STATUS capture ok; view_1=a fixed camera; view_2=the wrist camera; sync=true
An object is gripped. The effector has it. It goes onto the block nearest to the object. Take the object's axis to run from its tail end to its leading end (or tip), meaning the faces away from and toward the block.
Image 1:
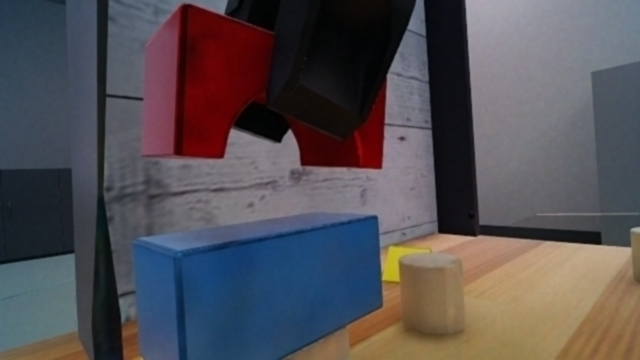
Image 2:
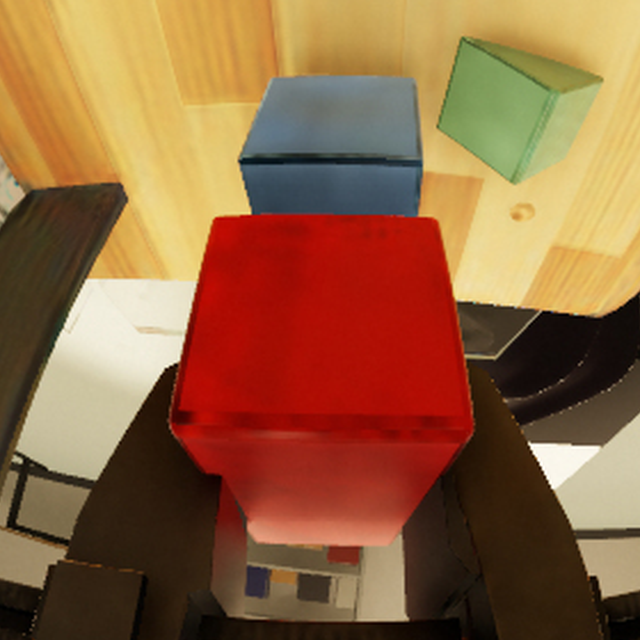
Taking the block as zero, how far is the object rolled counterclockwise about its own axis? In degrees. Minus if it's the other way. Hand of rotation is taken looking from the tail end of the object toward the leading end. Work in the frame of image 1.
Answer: -3.4

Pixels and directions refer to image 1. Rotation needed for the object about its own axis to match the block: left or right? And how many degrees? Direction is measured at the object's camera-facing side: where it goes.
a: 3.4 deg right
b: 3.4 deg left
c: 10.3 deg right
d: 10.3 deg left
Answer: a

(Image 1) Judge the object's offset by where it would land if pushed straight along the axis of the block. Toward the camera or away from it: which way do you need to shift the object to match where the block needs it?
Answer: Toward

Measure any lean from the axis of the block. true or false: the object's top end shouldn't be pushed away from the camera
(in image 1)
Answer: false

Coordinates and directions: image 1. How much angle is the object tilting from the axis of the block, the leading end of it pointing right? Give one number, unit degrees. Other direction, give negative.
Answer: -6.0

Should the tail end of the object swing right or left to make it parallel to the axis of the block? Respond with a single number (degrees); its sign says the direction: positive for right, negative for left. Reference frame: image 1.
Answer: -6.0

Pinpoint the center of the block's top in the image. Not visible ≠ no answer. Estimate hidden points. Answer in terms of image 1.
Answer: (269, 224)

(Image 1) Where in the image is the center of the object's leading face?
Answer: (273, 163)

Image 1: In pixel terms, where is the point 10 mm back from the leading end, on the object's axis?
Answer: (274, 127)

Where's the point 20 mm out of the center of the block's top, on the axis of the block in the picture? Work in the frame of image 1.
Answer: (265, 151)

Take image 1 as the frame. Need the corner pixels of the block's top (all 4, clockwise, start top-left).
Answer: (130, 238), (315, 211), (380, 214), (174, 252)

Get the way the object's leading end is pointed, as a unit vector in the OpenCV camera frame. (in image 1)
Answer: [-0.05, 1.00, 0.02]

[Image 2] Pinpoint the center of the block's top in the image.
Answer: (337, 280)

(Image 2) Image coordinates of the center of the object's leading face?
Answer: (326, 346)

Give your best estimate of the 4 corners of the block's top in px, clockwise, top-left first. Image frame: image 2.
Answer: (232, 158), (426, 160), (401, 358), (286, 351)

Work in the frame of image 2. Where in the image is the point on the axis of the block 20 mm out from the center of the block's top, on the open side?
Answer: (326, 370)

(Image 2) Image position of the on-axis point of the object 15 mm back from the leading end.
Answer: (324, 425)

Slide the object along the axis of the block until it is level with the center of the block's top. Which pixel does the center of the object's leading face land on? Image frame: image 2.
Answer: (335, 271)

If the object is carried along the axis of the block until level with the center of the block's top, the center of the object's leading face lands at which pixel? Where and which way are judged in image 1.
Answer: (276, 223)
